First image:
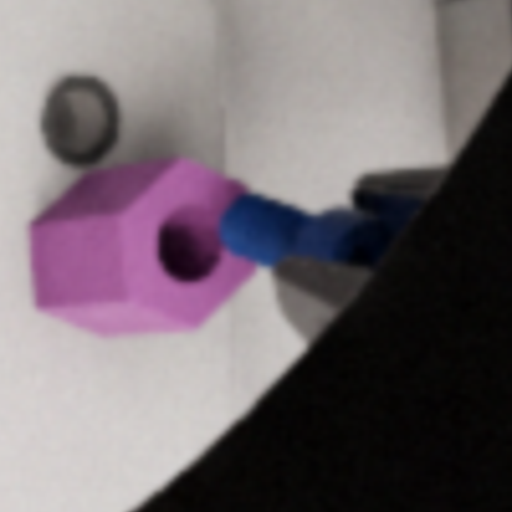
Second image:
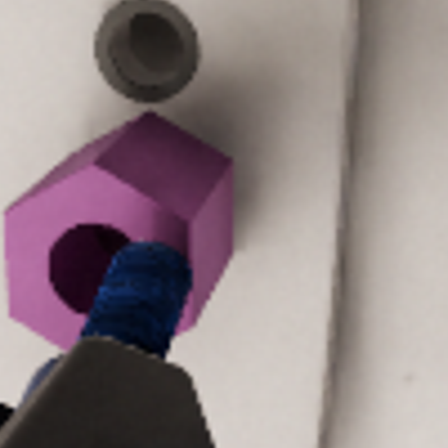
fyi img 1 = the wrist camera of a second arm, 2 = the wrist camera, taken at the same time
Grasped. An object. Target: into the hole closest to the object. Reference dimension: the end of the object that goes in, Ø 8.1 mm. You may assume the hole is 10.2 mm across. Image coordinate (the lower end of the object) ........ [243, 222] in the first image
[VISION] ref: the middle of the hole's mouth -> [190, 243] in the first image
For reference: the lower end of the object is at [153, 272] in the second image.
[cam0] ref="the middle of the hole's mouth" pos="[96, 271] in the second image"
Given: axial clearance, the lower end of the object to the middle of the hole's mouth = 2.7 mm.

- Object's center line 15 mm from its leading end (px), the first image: [306, 247]
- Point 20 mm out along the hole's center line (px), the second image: [35, 344]
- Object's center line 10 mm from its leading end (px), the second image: [128, 334]
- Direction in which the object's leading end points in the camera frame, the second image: [0.29, -0.49, 0.82]
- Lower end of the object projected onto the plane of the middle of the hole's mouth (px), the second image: [159, 263]
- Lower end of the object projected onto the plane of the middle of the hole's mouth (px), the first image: [232, 224]
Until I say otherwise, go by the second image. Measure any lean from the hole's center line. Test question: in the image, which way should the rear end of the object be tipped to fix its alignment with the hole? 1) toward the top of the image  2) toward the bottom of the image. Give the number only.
1
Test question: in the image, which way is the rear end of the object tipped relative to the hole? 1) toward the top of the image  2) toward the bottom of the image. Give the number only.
2
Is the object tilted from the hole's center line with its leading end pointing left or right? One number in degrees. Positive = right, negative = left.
0
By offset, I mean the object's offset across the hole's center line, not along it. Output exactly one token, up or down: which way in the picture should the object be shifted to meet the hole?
down
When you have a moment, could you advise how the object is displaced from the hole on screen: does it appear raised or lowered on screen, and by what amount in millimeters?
Raised, 1.5 mm
